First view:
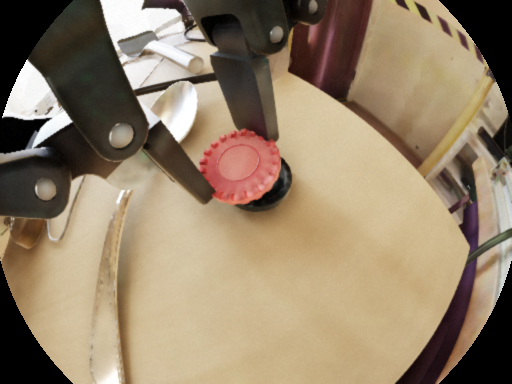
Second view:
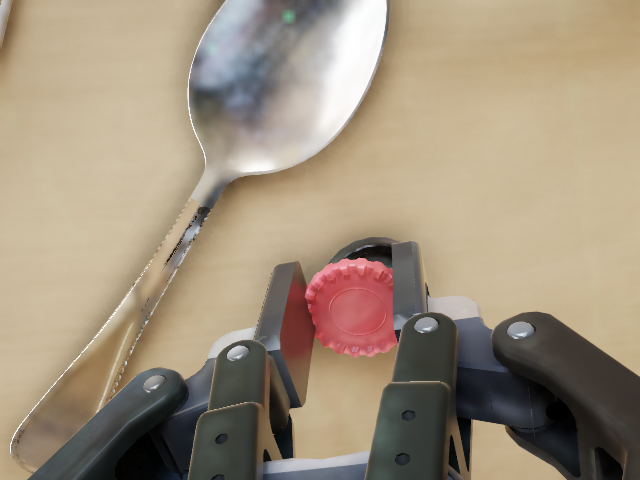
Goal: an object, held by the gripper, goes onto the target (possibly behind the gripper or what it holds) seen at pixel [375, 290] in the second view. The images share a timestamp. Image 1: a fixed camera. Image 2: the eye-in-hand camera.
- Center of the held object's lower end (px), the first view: (240, 167)
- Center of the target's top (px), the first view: (255, 173)
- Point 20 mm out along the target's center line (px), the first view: (256, 139)
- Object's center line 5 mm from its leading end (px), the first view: (236, 160)
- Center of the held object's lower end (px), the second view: (358, 303)
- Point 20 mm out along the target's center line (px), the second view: (389, 329)
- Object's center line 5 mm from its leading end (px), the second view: (357, 313)
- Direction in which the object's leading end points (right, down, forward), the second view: [0.11, -0.48, 0.87]
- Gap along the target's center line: 0.75 cm
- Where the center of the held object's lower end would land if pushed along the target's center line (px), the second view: (354, 290)
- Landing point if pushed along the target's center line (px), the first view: (241, 178)
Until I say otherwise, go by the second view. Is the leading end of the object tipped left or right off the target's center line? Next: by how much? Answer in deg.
Right, 13°
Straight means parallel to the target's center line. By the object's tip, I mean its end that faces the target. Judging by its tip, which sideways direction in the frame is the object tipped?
Right
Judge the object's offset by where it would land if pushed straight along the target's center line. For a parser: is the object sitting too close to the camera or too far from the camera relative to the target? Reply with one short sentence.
It is too close to the camera.
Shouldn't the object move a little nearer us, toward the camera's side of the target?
No
